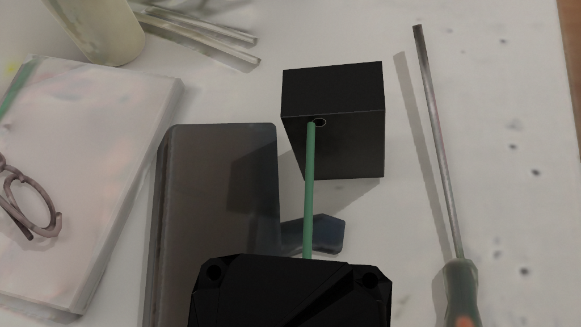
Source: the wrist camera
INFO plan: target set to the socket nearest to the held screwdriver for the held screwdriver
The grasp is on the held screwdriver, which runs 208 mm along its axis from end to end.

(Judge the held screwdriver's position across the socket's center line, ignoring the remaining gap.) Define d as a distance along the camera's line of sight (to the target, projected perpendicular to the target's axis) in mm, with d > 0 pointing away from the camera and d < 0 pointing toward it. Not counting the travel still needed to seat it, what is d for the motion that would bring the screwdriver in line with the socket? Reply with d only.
1.9
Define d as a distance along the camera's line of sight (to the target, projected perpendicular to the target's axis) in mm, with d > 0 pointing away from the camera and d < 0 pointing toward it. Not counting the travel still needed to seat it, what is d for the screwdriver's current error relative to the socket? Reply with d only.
-1.9
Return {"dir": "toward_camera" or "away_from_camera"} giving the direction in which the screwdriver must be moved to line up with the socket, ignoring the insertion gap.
{"dir": "away_from_camera"}
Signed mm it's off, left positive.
4.4 mm
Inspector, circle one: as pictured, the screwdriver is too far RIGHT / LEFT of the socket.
Left
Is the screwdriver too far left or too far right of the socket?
left
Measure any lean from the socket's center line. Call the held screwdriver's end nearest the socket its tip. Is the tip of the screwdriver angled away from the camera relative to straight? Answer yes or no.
yes
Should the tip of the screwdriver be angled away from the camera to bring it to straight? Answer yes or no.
no
